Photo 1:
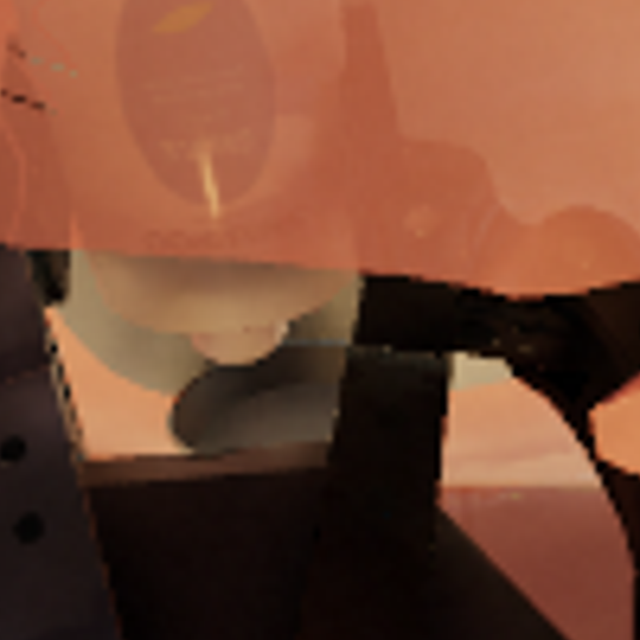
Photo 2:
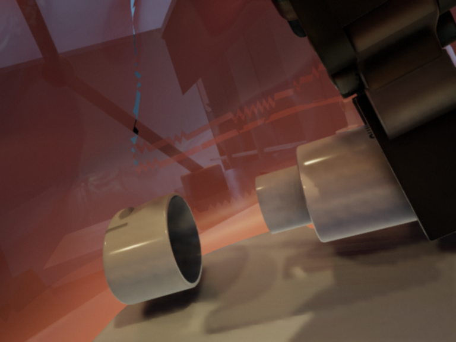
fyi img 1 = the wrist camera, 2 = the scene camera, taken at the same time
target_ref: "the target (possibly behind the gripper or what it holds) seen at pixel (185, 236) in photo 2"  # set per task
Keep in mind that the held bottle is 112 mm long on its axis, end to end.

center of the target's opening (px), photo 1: [274, 399]
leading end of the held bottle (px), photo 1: [237, 324]
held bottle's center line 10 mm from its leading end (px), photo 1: [231, 287]
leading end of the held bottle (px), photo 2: [265, 204]
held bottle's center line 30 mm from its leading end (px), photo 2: [363, 177]
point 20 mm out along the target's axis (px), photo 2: [247, 217]
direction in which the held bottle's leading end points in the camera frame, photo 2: [-0.93, 0.28, 0.23]
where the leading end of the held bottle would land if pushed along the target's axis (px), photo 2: [183, 230]
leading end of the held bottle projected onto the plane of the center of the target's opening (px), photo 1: [273, 407]
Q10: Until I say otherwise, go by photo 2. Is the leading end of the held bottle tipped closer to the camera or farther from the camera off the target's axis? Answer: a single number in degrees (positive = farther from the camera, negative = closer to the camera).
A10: 9
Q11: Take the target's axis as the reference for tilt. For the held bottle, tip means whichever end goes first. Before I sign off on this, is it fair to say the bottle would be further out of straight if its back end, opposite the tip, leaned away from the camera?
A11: No
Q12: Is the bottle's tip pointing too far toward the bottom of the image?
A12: No
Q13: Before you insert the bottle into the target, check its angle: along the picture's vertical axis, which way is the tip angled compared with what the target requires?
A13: Up
